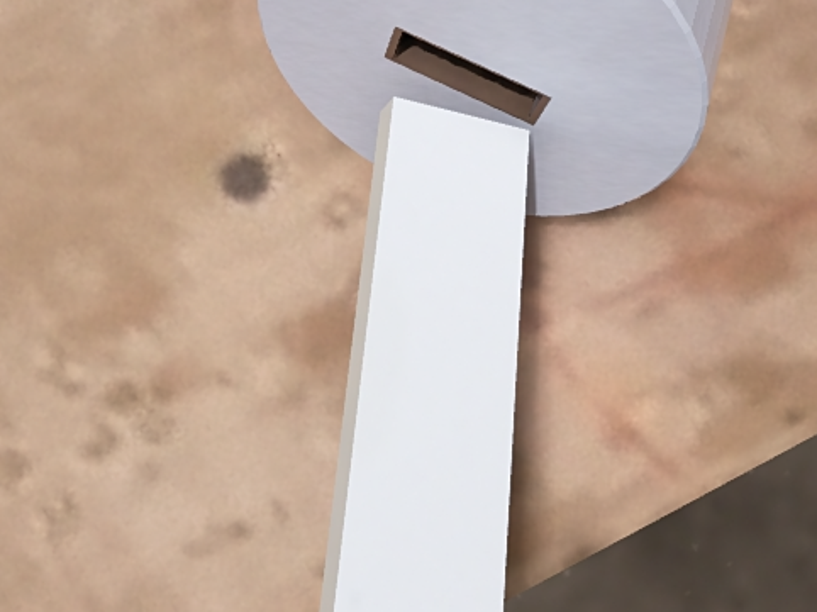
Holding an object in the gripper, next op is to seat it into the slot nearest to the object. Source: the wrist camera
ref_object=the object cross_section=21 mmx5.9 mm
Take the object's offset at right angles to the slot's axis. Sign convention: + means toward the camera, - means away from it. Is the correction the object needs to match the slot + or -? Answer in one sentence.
The correction is +.
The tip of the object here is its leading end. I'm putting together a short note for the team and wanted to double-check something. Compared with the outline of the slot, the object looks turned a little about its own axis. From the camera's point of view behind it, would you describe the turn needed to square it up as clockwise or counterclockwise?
Counterclockwise
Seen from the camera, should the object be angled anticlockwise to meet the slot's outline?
Yes
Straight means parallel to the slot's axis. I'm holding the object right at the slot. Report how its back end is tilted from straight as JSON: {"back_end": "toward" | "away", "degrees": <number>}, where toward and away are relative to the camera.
{"back_end": "away", "degrees": 11.5}
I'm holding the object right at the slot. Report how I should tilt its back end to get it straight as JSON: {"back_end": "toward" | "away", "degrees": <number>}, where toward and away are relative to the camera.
{"back_end": "toward", "degrees": 11.5}
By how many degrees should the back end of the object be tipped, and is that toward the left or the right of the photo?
16.9°, toward the left.
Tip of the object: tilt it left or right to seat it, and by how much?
Right by 16.9°
